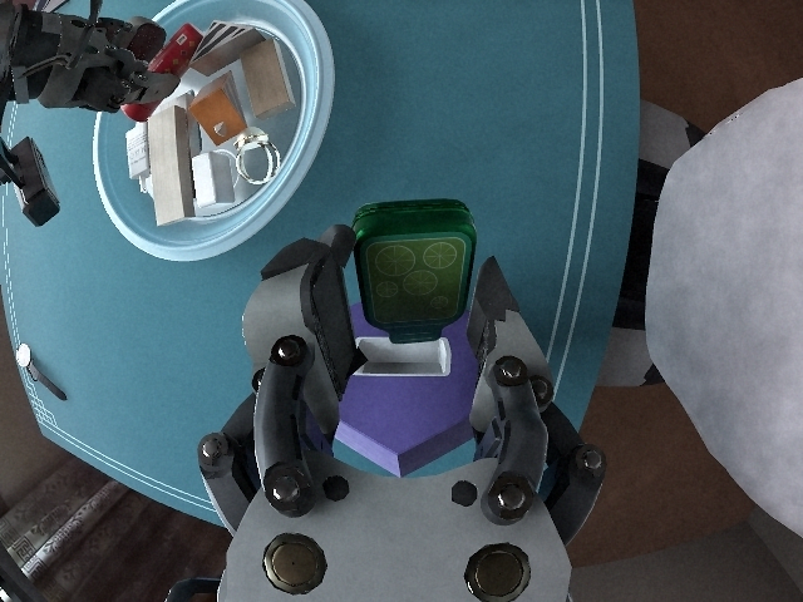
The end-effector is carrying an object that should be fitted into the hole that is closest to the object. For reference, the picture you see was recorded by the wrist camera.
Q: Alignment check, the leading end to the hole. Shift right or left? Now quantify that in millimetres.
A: Left, 7 mm

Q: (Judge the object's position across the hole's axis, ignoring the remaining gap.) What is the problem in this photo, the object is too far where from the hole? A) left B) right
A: B

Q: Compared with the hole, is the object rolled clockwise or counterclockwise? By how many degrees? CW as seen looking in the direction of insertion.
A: Counterclockwise, 6°

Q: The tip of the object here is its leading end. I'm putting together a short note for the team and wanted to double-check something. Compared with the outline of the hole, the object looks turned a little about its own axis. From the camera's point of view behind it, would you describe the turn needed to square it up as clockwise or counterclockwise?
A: Clockwise

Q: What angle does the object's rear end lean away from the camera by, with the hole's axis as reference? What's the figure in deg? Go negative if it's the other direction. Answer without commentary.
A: 0

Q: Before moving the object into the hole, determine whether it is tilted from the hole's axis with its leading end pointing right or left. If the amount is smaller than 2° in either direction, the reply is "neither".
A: neither

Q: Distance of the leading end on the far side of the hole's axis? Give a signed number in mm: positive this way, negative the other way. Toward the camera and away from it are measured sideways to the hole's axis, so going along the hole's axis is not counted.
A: 0

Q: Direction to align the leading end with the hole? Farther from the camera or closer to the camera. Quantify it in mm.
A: 0 mm

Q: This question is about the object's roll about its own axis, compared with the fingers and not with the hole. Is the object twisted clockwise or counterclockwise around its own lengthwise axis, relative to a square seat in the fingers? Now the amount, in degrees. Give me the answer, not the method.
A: Counterclockwise, 7°

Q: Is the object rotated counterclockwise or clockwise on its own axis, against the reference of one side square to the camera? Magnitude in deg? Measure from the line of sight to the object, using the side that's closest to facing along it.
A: Counterclockwise, 6°

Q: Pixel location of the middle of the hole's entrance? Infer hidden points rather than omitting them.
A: (400, 355)

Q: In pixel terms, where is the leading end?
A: (413, 330)

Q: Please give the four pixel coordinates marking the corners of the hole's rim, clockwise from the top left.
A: (358, 338), (445, 339), (447, 374), (353, 373)

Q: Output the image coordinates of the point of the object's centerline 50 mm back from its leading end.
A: (413, 244)

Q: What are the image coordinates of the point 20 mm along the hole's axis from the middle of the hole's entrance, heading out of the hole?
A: (399, 332)

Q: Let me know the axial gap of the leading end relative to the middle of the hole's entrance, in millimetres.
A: 22 mm

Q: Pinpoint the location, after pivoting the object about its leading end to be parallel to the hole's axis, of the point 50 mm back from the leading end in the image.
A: (412, 243)

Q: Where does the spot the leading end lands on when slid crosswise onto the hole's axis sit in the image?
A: (399, 329)

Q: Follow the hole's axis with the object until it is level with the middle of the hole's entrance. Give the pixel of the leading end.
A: (414, 356)

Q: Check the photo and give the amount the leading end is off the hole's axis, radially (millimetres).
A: 7 mm
